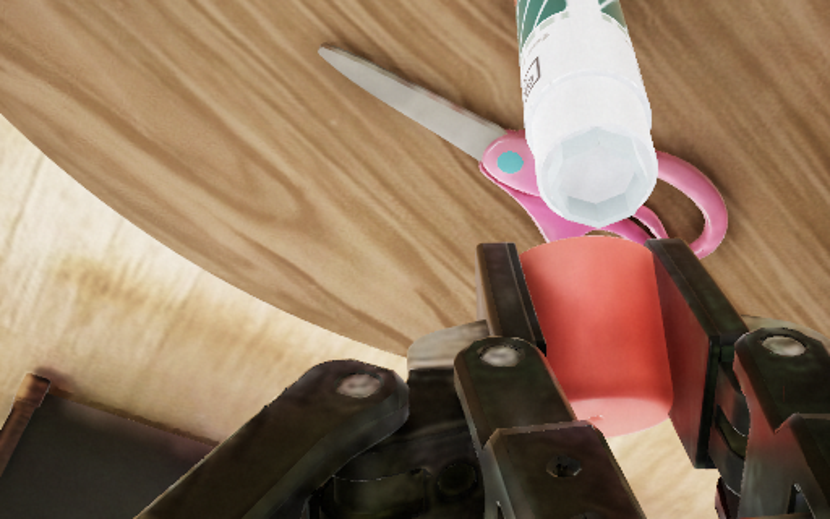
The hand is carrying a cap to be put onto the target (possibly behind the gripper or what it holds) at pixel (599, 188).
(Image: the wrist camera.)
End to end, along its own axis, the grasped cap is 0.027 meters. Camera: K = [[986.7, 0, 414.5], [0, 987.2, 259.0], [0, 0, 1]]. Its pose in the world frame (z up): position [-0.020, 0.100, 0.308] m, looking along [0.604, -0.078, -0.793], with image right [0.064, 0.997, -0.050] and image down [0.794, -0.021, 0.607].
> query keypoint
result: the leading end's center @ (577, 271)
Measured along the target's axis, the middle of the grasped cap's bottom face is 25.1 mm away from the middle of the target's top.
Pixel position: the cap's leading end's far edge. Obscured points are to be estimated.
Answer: (584, 300)
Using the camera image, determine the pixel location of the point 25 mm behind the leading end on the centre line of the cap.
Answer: (595, 410)
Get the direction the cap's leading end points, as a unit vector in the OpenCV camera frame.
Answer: [-0.04, -0.89, 0.45]
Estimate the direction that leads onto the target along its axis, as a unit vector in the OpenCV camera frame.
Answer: [0.05, -0.61, 0.79]
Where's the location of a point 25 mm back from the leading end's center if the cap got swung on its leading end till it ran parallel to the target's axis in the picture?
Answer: (591, 372)
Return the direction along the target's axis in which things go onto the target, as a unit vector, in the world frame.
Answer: [0.00, 0.00, -1.00]
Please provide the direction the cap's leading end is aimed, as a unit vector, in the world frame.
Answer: [-0.44, -0.05, -0.90]
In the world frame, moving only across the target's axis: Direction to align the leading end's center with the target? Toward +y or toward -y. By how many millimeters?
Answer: +y, 6.1 mm
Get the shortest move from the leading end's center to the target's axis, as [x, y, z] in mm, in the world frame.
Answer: [-0.3, 6.1, 0.0]
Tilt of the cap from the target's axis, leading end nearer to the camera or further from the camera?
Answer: Nearer
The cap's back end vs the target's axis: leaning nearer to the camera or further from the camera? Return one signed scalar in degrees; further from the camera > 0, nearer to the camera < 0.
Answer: 26
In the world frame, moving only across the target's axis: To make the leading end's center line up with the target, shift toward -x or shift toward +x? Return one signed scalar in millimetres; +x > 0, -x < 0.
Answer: -0.3
